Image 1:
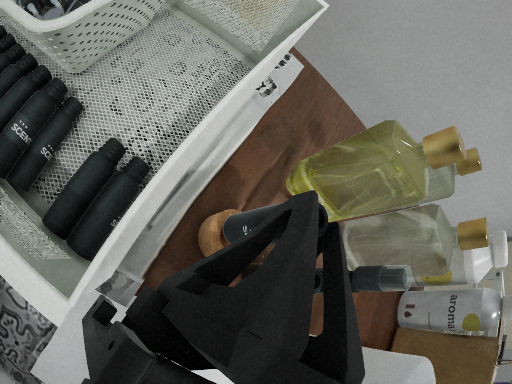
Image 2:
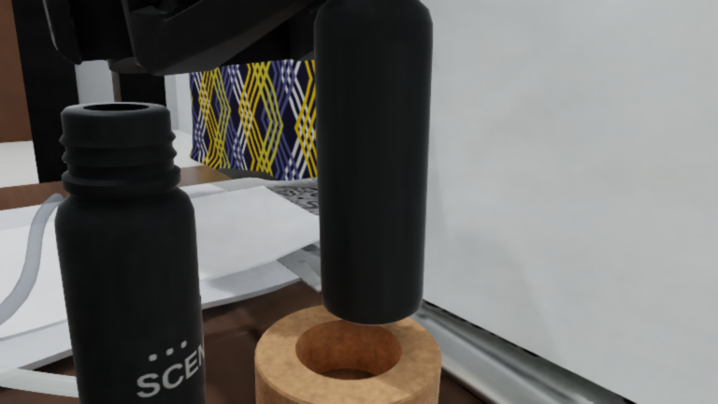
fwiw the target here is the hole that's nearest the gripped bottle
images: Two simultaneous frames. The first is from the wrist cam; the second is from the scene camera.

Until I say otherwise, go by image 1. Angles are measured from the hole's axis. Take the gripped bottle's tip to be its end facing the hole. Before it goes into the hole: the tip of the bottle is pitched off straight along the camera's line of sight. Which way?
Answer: Toward the lens

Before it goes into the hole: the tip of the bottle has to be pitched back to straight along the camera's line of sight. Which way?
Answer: Away from the lens

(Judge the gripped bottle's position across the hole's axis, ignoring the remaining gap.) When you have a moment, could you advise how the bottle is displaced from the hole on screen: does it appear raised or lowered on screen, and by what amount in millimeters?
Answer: Raised, 5 mm

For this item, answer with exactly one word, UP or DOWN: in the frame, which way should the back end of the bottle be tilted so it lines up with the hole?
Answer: UP

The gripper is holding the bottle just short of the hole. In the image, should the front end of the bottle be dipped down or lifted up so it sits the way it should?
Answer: down

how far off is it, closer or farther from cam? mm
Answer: closer, 3 mm
